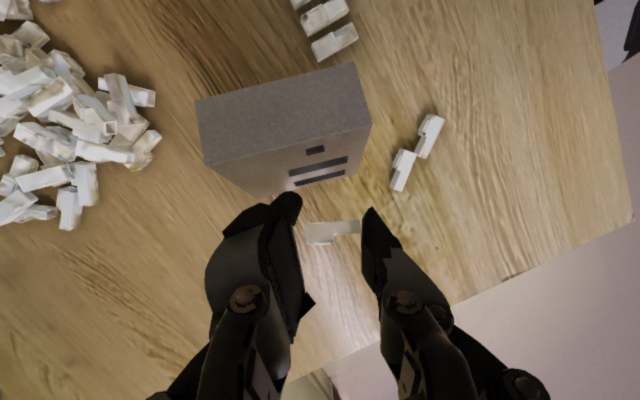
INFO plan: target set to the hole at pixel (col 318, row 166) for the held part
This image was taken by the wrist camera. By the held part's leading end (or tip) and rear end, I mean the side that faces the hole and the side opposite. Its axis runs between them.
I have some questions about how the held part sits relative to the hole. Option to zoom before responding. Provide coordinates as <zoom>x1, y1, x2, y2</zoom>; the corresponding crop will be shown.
<zoom>240, 130, 390, 280</zoom>
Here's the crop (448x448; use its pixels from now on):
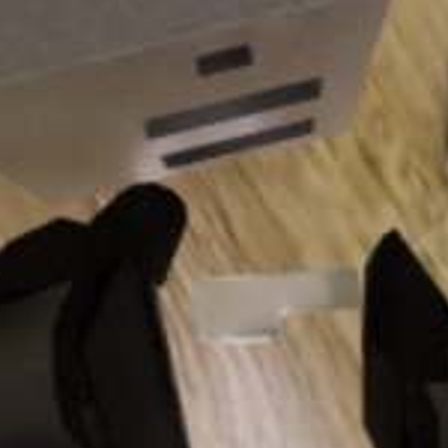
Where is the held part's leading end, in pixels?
(273, 273)
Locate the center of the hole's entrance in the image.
(232, 109)
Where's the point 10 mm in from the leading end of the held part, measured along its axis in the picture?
(279, 336)
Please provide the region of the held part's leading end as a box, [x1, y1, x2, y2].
[190, 265, 357, 283]
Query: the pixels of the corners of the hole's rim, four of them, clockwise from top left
(138, 122), (323, 76), (319, 98), (149, 140)
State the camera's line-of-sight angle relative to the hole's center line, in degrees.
73
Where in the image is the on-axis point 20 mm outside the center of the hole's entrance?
(266, 241)
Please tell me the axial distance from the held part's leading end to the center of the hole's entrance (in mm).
23.3
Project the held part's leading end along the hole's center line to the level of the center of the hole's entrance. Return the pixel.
(239, 136)
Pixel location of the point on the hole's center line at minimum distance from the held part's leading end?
(272, 263)
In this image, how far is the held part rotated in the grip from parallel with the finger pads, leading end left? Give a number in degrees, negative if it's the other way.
0
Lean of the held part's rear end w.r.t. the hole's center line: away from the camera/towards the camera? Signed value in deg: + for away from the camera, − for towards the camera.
9
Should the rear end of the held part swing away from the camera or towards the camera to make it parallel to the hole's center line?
Towards
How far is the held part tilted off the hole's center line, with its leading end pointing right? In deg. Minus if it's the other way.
9
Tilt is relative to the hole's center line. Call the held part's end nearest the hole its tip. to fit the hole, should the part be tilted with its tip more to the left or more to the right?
left
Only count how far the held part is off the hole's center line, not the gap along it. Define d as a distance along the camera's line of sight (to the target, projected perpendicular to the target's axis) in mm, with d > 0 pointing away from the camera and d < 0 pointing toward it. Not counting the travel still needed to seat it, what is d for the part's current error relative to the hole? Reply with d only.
15.3
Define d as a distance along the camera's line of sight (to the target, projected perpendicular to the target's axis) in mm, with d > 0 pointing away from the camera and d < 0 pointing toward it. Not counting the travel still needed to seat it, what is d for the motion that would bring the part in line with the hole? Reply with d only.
-15.3
